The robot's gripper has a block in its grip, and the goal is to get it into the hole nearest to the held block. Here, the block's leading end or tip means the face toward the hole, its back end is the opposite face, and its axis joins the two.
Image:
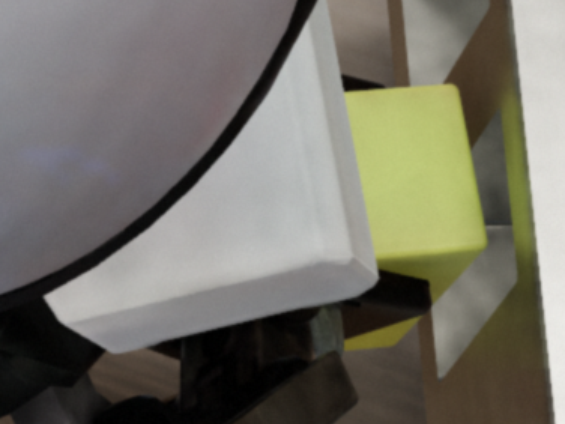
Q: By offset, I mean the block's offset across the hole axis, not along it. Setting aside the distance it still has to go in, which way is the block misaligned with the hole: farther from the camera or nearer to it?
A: Farther
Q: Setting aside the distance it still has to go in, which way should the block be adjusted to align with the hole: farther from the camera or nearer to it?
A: Nearer
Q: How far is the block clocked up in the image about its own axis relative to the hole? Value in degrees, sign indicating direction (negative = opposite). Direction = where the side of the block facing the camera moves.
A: -1
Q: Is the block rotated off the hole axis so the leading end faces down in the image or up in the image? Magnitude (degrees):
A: Up, 4°
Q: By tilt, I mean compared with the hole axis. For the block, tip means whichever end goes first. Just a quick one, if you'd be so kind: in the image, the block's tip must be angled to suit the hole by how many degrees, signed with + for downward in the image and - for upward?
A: +4°
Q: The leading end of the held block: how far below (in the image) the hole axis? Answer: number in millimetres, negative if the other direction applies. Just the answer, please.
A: -5.6
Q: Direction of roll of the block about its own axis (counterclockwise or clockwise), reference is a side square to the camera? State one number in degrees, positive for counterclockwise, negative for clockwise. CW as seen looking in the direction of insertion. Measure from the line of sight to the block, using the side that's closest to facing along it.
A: 16
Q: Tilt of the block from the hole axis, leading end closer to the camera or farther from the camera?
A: Farther
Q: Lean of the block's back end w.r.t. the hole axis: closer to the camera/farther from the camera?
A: Closer
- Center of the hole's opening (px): (468, 250)
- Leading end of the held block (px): (427, 218)
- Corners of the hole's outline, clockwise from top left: (500, 105), (518, 280), (438, 384), (423, 222)
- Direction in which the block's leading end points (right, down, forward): [0.95, -0.10, 0.30]
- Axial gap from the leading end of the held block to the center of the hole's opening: 5.3 mm
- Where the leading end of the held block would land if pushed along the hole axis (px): (457, 218)
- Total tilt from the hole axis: 6°
